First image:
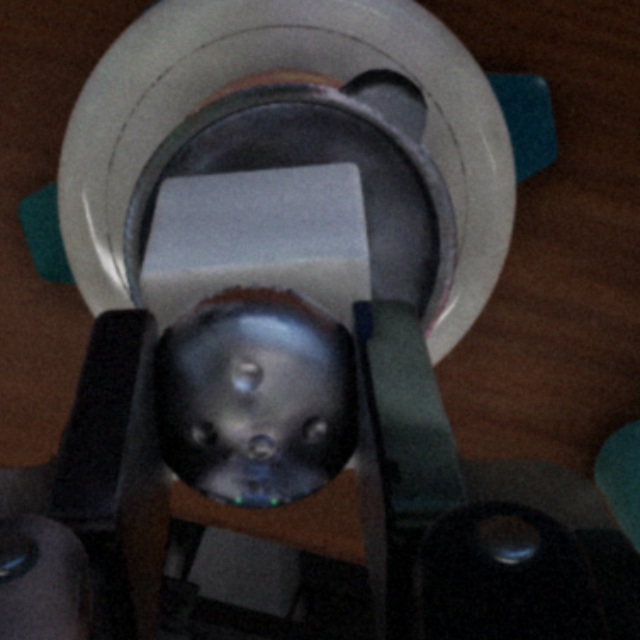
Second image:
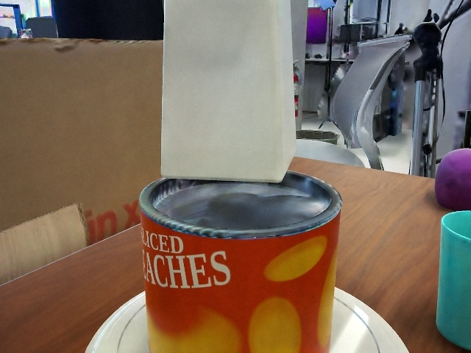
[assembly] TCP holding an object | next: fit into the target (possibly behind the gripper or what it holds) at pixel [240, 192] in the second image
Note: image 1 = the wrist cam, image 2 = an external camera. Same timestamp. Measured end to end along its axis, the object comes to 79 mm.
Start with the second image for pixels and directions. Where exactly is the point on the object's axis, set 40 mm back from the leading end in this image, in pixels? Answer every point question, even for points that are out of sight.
(229, 29)
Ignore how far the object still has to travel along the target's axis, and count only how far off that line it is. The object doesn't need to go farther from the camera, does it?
Yes, it does.
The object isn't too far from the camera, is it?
No, it isn't.
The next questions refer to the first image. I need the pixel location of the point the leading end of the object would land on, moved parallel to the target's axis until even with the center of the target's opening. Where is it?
(266, 251)
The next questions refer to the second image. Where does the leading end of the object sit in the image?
(234, 165)
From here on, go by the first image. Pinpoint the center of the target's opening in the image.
(288, 254)
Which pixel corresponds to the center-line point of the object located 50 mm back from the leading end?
(259, 346)
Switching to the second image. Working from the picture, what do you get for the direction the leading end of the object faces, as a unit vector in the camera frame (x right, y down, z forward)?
[0.03, 0.96, 0.28]
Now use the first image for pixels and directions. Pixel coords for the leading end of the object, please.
(266, 265)
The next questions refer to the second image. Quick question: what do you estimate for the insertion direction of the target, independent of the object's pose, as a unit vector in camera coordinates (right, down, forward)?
[-0.01, 0.96, 0.29]
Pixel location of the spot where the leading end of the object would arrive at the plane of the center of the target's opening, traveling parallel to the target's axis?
(234, 195)
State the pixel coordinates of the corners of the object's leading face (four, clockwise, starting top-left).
(159, 179), (198, 150), (297, 152), (282, 184)
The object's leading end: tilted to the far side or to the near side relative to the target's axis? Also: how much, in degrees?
Near side, 0.5 deg
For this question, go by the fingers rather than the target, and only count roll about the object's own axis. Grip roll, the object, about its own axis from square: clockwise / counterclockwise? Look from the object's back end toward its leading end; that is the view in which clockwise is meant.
Counterclockwise
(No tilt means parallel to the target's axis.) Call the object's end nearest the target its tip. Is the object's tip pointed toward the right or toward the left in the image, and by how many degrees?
Toward the right, 2.2°
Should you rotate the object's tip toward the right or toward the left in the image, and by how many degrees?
Toward the left, 2.2°
